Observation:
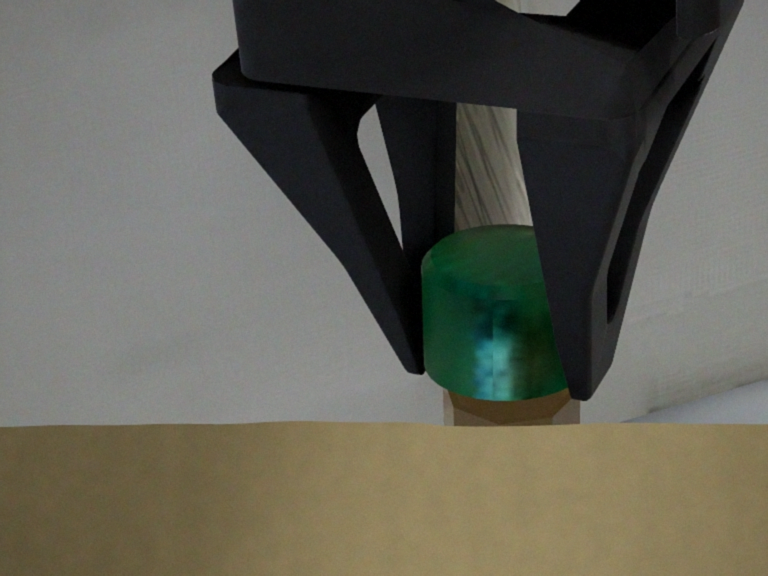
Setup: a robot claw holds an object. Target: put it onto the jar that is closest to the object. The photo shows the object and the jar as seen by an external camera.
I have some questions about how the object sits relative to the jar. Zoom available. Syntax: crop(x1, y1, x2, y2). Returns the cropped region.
crop(390, 210, 640, 460)
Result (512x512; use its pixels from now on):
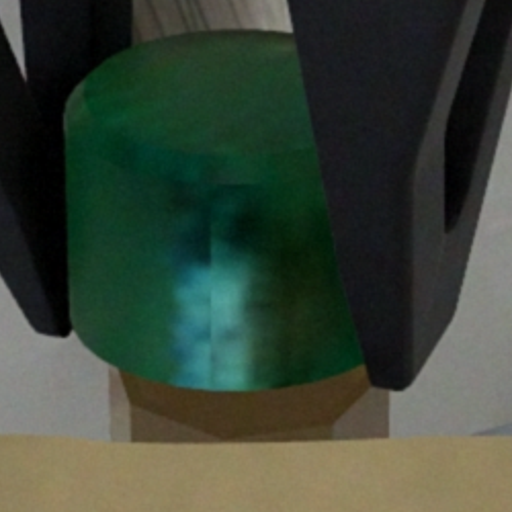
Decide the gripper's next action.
Swing the object's top 9° toward the viewer, pivoting on its lower end. Then push it straight on.
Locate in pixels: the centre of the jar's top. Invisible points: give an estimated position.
[247, 353]
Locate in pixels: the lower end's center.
[237, 310]
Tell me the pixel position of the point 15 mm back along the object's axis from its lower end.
[233, 166]
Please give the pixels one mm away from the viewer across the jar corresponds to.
6.4
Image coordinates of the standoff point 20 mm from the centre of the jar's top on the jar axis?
[245, 179]
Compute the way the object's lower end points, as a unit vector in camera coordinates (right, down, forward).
[0.05, 0.90, 0.43]
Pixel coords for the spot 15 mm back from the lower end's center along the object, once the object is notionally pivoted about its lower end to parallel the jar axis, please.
[236, 179]
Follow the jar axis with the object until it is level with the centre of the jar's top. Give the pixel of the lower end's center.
[238, 354]
